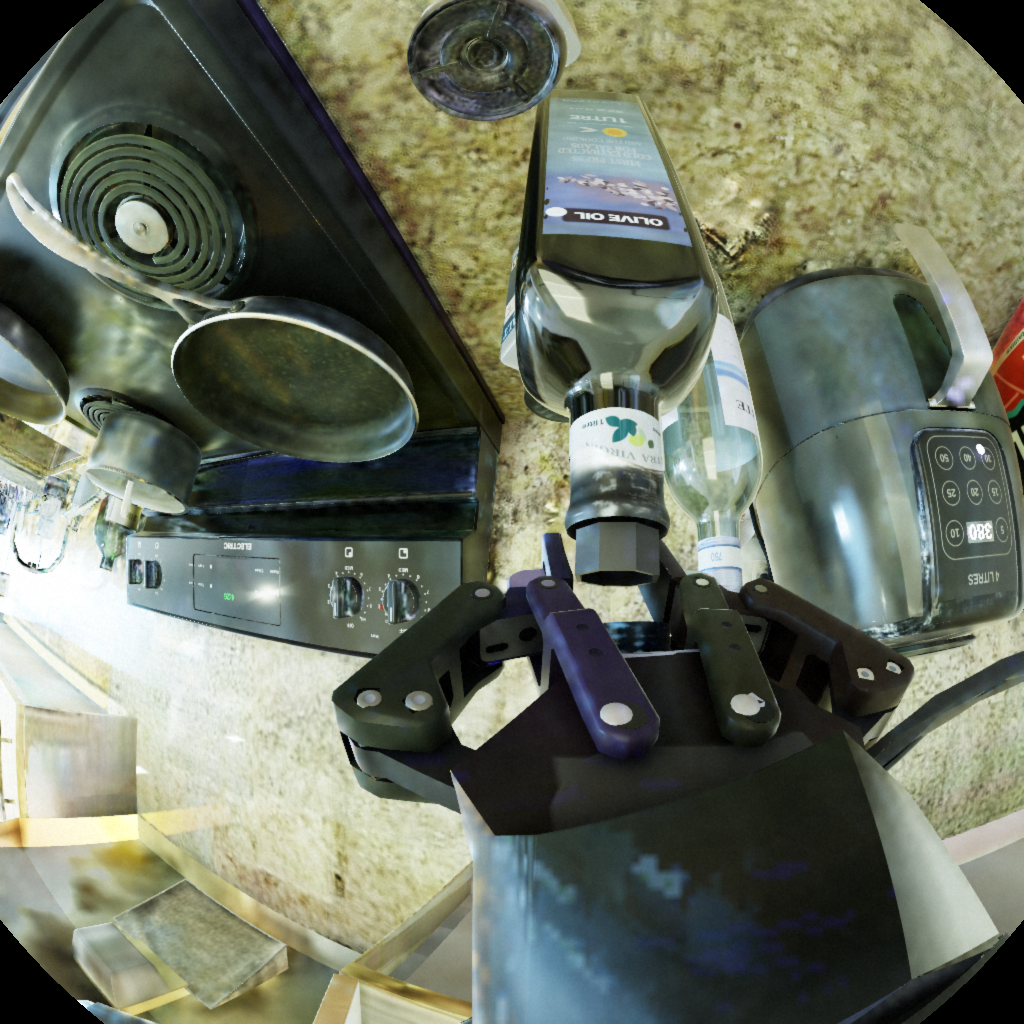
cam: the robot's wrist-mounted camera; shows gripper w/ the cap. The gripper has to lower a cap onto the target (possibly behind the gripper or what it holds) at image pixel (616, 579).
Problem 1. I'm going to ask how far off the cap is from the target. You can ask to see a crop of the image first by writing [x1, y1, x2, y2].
[550, 510, 720, 680]
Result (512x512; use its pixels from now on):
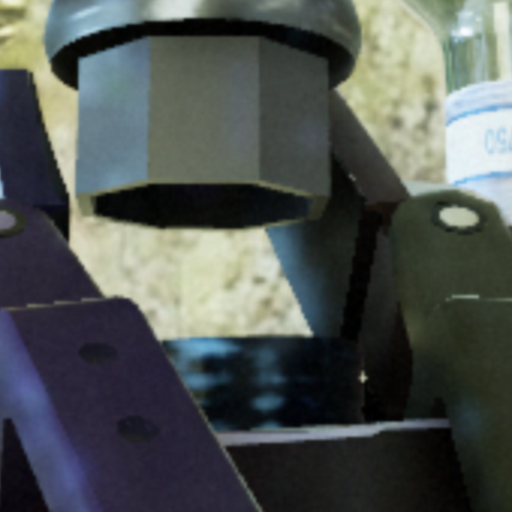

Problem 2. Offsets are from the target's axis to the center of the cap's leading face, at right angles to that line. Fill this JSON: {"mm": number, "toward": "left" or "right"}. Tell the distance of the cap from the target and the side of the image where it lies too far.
{"mm": 1, "toward": "right"}

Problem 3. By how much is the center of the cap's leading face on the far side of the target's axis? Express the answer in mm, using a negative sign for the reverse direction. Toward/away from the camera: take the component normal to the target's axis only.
5

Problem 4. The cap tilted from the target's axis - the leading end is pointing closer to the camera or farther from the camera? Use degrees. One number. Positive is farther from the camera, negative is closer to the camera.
1

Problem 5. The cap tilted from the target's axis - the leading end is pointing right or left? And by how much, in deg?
3° left
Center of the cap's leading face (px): (205, 355)
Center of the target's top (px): (201, 207)
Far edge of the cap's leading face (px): (204, 370)
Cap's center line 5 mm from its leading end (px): (206, 403)
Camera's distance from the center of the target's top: 13.9 cm

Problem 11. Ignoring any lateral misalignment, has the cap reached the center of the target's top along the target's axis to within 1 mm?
No
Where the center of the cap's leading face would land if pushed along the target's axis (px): (208, 218)
